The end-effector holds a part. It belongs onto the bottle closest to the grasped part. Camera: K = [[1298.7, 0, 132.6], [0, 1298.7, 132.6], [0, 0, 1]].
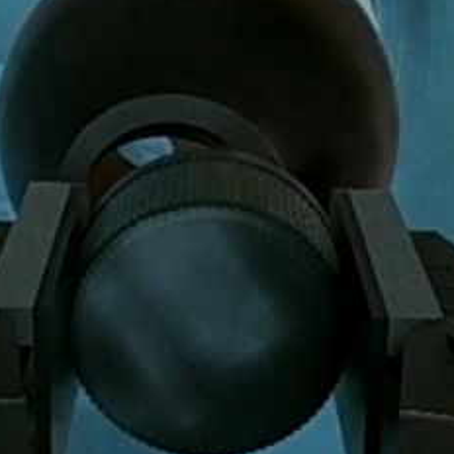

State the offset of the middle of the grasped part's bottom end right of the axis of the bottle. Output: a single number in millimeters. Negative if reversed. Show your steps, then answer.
Leading end at (208, 272), bottle at (171, 210)
Gap along the axis ≈ 22.6 mm
Pushed straight on, it lands at (221, 207)
Its miss has a component of 47.6 px right
Scale that way ≈ 7.46 px/mm
Offset = 47.6 / 7.46 = 6.4 mm
So: 6.4
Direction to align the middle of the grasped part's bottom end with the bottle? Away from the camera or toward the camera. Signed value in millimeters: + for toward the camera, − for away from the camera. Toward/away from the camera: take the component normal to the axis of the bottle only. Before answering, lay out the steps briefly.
Leading end at (208, 272), bottle at (171, 210)
Gap along the axis ≈ 22.6 mm
Pushed straight on, it lands at (221, 207)
Its miss has a component of 15.9 px toward the camera
Scale that way ≈ 6.97 px/mm
Offset = 15.9 / 6.97 = 2.3 mm
So: -2.3
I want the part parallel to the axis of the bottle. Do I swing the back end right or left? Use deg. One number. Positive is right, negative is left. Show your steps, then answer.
Leading end at (208, 272)
10 mm back along its center line: (207, 308)
If it were straight, that would be at (201, 308)
The difference has a component of 6.5 px right
At about 9.12 px/mm, that's 6.5 / 9.12 = 0.7 mm
Its back end leans asin(0.7 / 10) = 4° that way, so its leading end points left
So: -4
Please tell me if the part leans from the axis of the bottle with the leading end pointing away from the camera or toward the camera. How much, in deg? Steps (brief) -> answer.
If it were straight, the part would be seen about 23° from end-on
It's seen about 23° from end-on
Its back end leans 23 - 23 = 0°
So: 0 degrees
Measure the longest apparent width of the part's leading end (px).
263 px
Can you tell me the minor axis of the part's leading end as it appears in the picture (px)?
241 px
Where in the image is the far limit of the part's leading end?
(178, 387)
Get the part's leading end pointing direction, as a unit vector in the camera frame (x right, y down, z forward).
[0.06, -0.29, 0.96]
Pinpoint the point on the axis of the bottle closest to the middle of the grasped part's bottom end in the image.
(151, 276)
